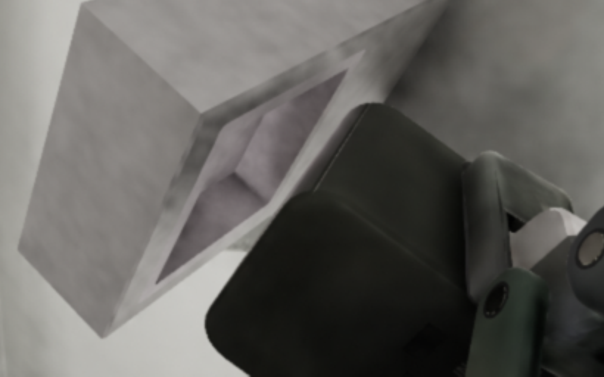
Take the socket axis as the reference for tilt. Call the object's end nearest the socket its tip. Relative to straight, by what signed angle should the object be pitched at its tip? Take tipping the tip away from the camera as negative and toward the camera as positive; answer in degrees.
-12°
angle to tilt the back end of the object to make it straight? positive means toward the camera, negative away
+12°
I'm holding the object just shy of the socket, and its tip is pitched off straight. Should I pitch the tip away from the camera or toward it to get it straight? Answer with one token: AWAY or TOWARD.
AWAY
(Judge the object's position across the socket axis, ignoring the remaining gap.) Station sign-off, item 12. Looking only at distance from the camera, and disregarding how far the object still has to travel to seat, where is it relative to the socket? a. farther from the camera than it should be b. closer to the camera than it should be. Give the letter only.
b
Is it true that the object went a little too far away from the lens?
No
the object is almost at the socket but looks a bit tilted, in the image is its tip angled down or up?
its tip is angled down.
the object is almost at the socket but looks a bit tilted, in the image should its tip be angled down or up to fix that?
its tip should be angled up.
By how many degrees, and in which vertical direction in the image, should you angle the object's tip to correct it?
7° up
